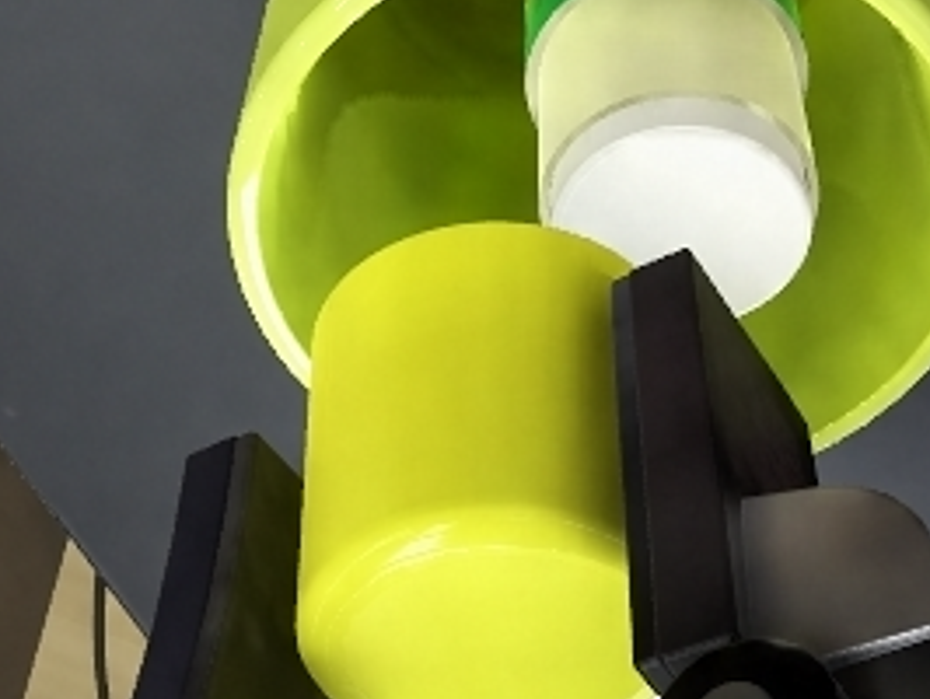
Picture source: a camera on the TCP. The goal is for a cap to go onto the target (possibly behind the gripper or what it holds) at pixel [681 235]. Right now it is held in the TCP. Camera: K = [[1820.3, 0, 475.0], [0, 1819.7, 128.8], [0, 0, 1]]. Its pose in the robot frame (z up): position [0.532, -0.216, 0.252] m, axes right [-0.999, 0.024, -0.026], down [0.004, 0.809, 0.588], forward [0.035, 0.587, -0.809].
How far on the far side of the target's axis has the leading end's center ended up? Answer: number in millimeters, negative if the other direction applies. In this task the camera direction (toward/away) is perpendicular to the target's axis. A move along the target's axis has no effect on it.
-4.2
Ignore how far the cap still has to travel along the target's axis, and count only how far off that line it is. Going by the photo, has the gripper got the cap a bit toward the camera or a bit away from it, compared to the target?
A bit toward the camera, 4.2 mm.
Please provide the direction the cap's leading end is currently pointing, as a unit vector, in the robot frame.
[0.04, -0.09, -1.00]
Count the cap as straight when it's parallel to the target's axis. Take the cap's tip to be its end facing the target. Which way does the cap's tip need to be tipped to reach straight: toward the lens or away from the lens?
Away from the lens, by 5°.
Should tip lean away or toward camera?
away
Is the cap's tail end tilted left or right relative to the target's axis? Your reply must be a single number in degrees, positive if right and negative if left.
+2
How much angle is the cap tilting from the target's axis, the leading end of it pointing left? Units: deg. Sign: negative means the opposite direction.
+2
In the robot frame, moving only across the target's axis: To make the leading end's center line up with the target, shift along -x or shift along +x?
-x
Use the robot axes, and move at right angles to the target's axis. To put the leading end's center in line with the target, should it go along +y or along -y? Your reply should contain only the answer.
+y
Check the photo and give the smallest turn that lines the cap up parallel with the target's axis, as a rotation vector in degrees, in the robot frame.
[5, 2, 0]
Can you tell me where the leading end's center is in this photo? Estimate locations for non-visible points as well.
(493, 350)
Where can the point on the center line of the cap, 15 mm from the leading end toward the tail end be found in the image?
(497, 492)
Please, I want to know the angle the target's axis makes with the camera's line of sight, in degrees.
40
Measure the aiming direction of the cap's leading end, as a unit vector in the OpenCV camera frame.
[-0.02, -0.66, 0.75]
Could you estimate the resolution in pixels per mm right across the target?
10.6
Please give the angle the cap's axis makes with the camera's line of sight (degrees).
48
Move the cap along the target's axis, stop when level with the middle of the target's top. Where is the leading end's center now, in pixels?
(496, 208)
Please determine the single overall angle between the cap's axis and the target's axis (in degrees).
6
